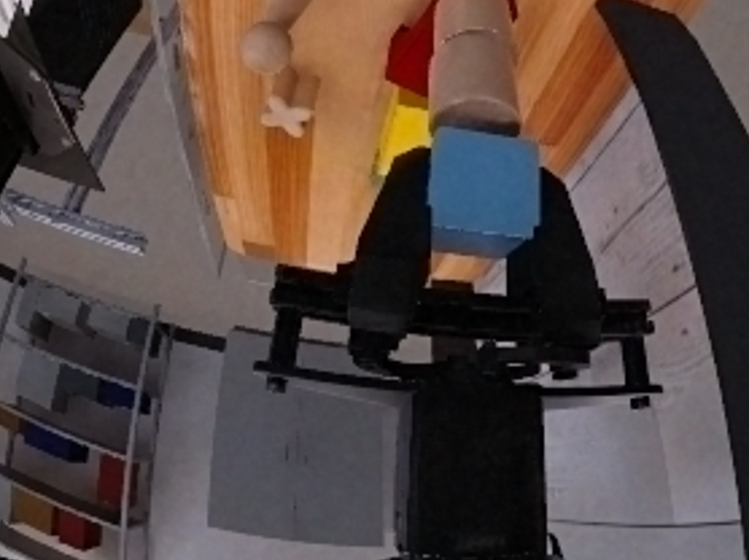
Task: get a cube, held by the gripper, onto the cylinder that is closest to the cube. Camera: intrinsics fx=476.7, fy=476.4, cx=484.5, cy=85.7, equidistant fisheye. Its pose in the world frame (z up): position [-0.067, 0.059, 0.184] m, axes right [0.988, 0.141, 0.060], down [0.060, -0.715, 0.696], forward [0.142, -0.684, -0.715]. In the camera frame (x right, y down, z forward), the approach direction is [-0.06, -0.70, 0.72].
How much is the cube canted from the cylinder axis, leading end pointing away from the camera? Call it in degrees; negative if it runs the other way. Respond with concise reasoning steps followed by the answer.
If it were straight, the cube would be seen about 52° from end-on
It's seen about 65° from end-on
Its back end leans 65 - 52 = 13° away from the camera, so its leading end points toward the camera
Answer: -13
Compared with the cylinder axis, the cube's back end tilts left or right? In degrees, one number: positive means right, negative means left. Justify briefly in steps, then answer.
Leading end at (477, 154)
20 mm back along its center line: (472, 216)
If it were straight, that would be at (480, 210)
The difference has a component of 8.1 px left
At about 3.52 px/mm, that's 8.1 / 3.52 = 2.3 mm
Its back end leans asin(2.3 / 20) = 7° that way, so its leading end points right
Answer: -7
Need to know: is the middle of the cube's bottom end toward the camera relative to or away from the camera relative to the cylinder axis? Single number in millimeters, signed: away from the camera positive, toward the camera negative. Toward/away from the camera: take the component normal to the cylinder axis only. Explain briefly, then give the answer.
Leading end at (477, 154), cylinder at (475, 131)
Gap along the axis ≈ 4.5 mm
Pushed straight on, it lands at (476, 142)
Its miss has a component of 11.3 px away from the camera
Scale that way ≈ 2.07 px/mm
Offset = 11.3 / 2.07 = 5.5 mm
Answer: 5.5
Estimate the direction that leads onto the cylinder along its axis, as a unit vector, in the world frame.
[0.00, 0.00, -1.00]
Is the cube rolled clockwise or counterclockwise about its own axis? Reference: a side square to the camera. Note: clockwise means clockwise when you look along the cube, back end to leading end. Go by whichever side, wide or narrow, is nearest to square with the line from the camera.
Clockwise
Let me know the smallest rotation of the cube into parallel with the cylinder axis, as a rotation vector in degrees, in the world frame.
[-13, 5, 0]
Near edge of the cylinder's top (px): (473, 98)
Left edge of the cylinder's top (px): (428, 134)
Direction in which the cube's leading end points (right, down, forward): [0.05, -0.83, 0.55]
